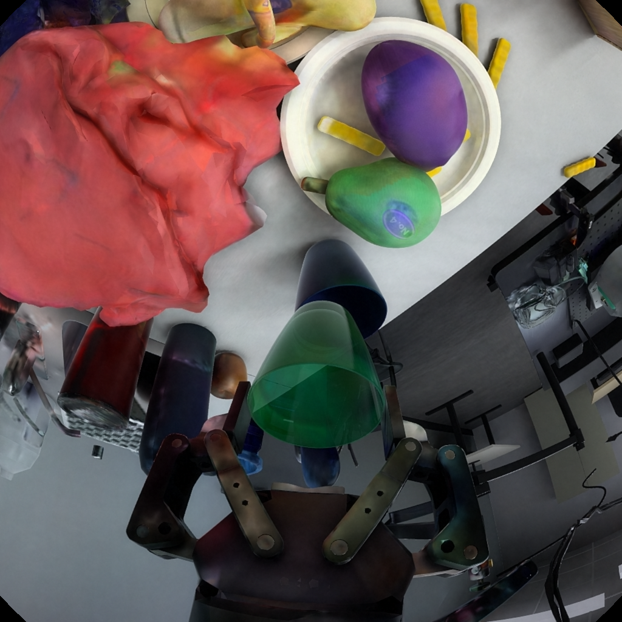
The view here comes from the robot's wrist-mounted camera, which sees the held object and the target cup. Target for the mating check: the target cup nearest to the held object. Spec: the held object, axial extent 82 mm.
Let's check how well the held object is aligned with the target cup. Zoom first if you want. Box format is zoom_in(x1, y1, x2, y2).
zoom_in(150, 220, 420, 490)
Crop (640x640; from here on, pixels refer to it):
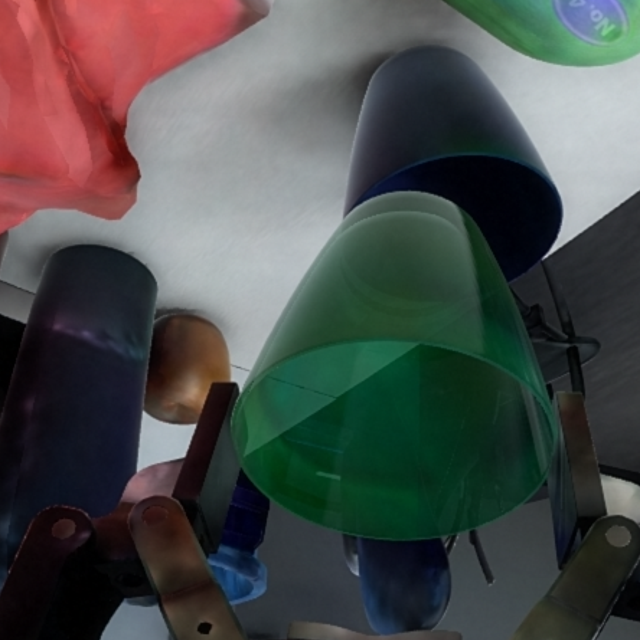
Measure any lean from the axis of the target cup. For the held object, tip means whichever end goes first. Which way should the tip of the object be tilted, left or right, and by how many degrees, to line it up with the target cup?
Left, 5 degrees
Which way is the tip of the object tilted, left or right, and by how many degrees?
Right, 5 degrees
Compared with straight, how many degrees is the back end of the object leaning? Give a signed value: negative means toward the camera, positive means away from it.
-17°
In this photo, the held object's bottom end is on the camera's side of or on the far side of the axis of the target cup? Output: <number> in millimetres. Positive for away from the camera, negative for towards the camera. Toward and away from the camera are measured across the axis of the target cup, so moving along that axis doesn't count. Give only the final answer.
-7.4
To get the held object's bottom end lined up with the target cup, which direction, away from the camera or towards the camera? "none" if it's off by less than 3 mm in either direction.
away
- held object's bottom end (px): (408, 256)
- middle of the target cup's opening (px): (454, 234)
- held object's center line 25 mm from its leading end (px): (406, 305)
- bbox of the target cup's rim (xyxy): [346, 155, 559, 297]
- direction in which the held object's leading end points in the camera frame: [0.06, -0.54, 0.84]
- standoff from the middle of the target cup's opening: 12.0 mm
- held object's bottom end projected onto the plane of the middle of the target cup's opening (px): (405, 228)
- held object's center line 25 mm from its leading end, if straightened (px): (417, 320)
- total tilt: 17°
